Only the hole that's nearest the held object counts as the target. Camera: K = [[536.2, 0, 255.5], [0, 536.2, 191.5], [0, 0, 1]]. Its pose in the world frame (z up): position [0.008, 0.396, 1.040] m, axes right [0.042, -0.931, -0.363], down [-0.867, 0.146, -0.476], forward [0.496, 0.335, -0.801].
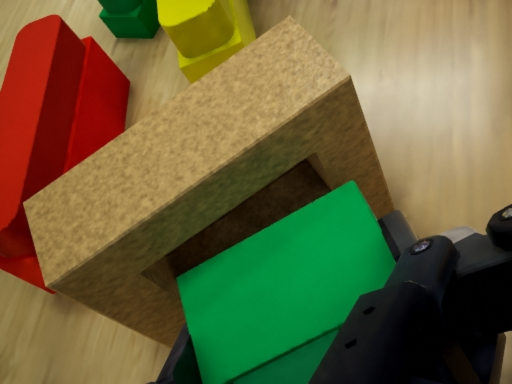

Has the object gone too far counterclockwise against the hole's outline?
Yes
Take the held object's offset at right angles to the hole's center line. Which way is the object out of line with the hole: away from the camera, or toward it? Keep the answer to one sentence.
It is out of line away from the camera.
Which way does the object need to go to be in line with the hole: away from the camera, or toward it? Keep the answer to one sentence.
It needs to go toward the camera.
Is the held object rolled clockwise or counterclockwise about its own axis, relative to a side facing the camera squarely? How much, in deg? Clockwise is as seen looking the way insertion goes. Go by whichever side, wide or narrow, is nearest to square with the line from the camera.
counterclockwise, 13 deg
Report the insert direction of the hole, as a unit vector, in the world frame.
[0.86, 0.51, 0.00]
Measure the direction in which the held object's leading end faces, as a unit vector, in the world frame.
[0.93, 0.37, -0.04]
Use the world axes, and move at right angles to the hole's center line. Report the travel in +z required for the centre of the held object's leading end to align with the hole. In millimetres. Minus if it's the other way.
6
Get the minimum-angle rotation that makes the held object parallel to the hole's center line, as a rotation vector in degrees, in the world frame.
[1, -2, 9]
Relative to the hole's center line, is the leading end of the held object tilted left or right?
right
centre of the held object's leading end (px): (281, 250)
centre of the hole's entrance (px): (247, 235)
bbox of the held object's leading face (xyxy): [174, 178, 380, 309]
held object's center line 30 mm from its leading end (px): (313, 332)
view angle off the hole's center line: 57 deg
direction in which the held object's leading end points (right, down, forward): [-0.29, -0.73, 0.62]
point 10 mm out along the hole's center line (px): (260, 257)
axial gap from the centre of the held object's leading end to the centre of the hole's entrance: 9 mm
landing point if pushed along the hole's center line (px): (269, 231)
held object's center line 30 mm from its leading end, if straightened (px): (329, 325)
